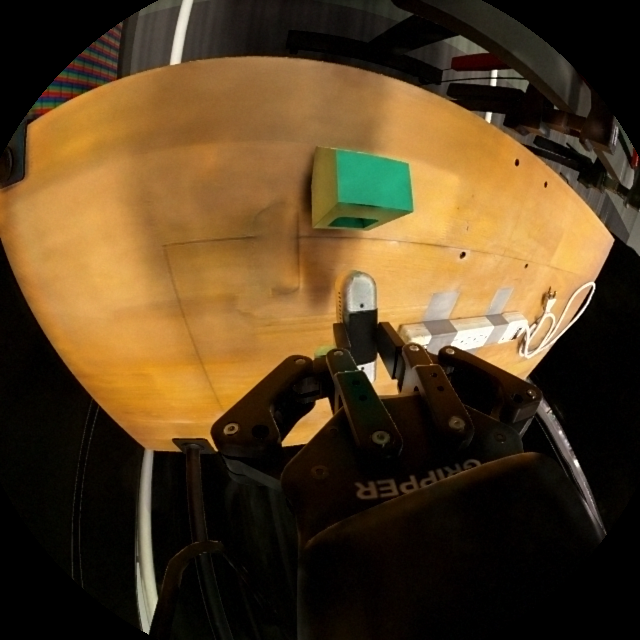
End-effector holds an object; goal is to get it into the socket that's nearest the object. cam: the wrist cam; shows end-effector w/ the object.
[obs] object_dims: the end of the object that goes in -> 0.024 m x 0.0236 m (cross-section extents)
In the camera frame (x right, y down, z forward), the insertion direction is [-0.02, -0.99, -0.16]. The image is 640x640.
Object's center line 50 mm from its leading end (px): x=356, y=341
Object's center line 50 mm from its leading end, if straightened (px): x=354, y=344
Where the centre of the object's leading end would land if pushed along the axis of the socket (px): x=353, y=223
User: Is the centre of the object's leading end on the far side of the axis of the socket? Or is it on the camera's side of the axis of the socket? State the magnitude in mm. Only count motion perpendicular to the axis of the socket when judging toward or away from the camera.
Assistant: Hard to tell from this view: probably between 5 mm to the camera's side and 8 mm to the far side. A closer look or another angle would help.
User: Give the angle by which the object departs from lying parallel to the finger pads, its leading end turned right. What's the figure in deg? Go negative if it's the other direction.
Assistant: -2
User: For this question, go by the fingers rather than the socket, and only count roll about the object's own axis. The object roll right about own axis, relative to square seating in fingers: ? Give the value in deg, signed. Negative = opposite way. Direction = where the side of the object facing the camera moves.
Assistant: 7
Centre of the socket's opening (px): x=352, y=223
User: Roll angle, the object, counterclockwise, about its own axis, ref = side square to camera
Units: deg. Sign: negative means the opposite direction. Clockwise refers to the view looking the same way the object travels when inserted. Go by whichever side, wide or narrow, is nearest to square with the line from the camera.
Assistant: -17
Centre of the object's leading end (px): x=354, y=270
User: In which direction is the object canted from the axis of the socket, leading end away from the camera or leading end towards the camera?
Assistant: Towards
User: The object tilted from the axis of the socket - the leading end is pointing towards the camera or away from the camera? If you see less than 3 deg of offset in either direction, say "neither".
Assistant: Towards
